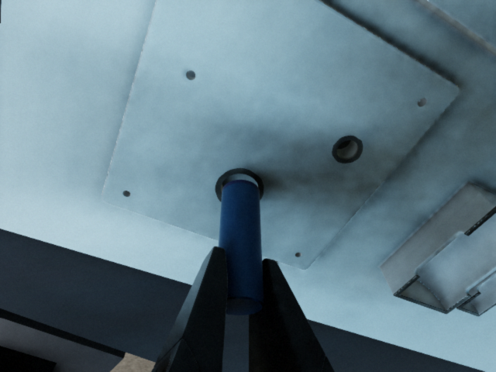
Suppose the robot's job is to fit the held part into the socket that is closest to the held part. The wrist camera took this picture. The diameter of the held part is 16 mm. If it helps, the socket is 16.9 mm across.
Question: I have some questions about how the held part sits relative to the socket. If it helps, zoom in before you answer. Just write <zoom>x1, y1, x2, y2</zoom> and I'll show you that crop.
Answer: <zoom>140, 100, 330, 290</zoom>
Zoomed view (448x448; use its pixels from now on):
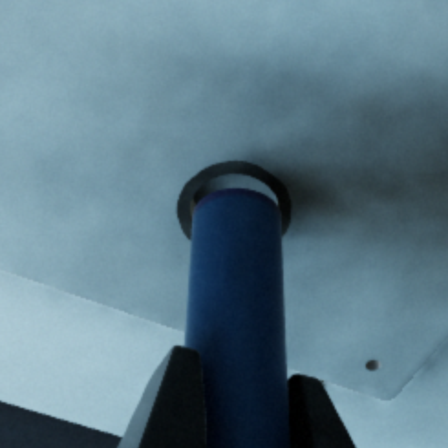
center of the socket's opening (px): (234, 212)
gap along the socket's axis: 0.0051 m
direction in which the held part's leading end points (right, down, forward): [0.00, -0.75, 0.66]
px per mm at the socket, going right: 5.3
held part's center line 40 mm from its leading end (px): (233, 426)
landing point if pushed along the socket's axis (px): (237, 200)
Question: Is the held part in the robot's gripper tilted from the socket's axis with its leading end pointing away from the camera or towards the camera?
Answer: towards
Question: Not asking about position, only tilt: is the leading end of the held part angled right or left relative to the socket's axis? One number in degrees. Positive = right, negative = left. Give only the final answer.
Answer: 0
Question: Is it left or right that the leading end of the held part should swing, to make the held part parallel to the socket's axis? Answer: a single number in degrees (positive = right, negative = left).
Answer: 0
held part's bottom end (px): (237, 215)
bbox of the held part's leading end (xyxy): [193, 185, 281, 242]
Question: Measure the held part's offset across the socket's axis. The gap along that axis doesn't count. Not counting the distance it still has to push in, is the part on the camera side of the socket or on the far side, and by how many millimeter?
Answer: On the camera side, 2.8 mm.
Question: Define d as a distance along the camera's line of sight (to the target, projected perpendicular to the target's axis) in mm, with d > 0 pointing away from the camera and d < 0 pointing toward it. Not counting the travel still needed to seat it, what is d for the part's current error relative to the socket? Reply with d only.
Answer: -2.8
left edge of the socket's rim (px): (189, 212)
